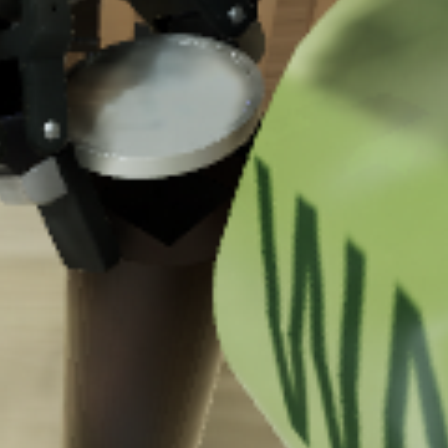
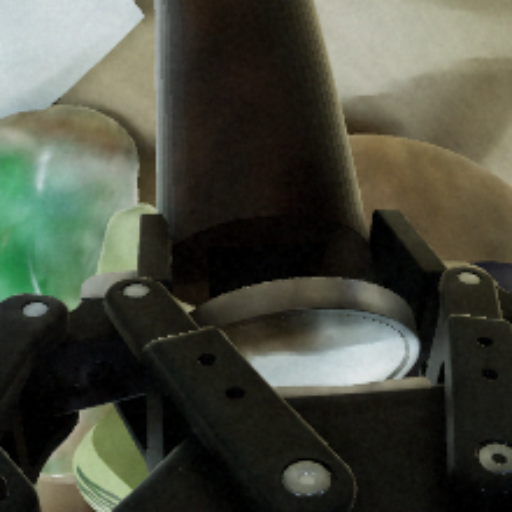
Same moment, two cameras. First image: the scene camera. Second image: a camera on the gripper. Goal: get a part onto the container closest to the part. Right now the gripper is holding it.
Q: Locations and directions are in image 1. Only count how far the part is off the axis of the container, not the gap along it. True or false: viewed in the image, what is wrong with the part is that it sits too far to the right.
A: False

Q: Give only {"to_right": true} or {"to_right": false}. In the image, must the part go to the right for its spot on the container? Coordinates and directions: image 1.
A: {"to_right": true}

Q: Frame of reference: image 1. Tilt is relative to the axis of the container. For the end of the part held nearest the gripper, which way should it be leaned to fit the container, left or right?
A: right

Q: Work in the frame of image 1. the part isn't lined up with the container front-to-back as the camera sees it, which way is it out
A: back, away from the camera

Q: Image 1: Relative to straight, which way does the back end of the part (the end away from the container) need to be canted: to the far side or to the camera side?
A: Camera side
